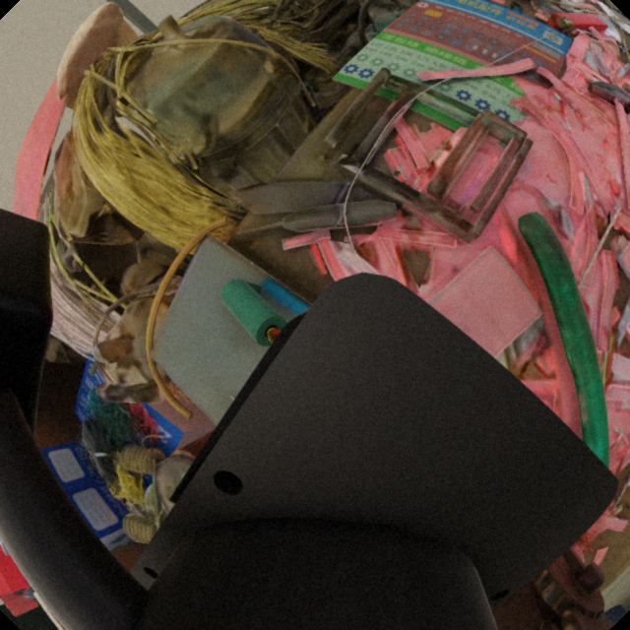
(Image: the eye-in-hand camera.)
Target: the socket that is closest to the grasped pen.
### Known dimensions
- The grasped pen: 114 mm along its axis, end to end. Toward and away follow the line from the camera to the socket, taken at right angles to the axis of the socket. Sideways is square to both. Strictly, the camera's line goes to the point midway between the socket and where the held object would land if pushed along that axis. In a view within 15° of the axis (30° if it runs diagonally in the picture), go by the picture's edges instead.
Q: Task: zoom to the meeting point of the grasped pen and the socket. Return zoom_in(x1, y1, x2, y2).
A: zoom_in(220, 270, 320, 370)
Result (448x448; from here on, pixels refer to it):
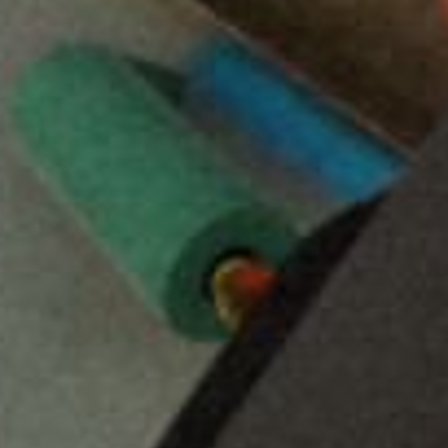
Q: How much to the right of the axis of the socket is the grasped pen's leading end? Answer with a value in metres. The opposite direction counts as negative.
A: -0.0004
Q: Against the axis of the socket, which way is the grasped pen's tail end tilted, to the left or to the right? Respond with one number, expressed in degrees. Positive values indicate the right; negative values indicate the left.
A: -1
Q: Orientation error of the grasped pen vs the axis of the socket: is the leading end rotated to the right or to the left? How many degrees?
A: 1 degree right
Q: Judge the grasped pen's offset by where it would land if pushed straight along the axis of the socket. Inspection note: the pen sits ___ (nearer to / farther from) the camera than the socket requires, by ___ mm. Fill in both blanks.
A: Nearer to, 4.8 mm
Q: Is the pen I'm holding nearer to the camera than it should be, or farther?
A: It's nearer than it should be.
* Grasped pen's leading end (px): [230, 276]
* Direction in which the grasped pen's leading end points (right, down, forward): [-0.61, -0.51, 0.60]
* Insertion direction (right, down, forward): [-0.61, -0.50, 0.61]
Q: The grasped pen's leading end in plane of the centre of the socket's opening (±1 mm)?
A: No
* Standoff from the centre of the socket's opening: 0.0041 m
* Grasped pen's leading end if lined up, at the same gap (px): [248, 291]
